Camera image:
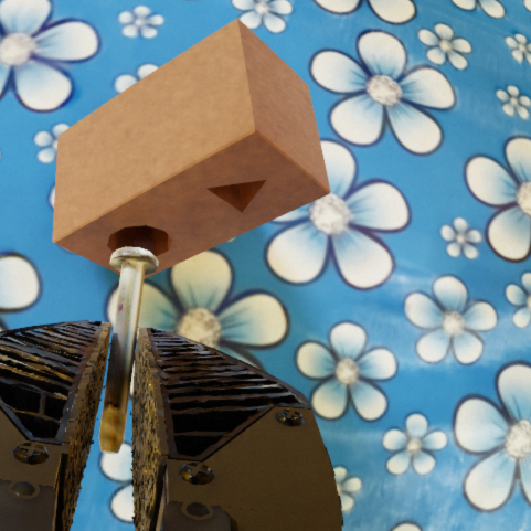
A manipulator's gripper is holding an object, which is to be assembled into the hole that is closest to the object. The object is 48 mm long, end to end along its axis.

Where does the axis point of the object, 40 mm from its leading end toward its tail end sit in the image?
(114, 416)

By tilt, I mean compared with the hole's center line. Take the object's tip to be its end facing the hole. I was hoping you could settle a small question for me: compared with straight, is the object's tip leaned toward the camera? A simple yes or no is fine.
Yes

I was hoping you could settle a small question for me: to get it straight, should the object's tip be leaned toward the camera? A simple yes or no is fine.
No

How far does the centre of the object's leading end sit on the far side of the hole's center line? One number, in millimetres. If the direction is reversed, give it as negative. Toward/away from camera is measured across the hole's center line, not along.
-6.9

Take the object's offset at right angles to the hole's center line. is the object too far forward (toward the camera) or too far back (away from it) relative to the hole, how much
too far forward, 6.9 mm

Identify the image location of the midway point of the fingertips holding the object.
(123, 344)

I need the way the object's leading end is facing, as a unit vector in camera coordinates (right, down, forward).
[0.11, -0.92, 0.37]

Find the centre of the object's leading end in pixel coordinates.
(135, 252)

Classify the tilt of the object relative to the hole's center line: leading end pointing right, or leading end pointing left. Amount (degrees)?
right, 8 degrees

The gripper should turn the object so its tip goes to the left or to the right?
So the tip goes to the left.

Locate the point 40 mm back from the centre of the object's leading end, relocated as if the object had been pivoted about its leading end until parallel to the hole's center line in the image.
(139, 413)

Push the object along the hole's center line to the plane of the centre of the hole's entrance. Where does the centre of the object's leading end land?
(134, 228)

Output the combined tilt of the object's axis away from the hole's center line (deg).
10 degrees
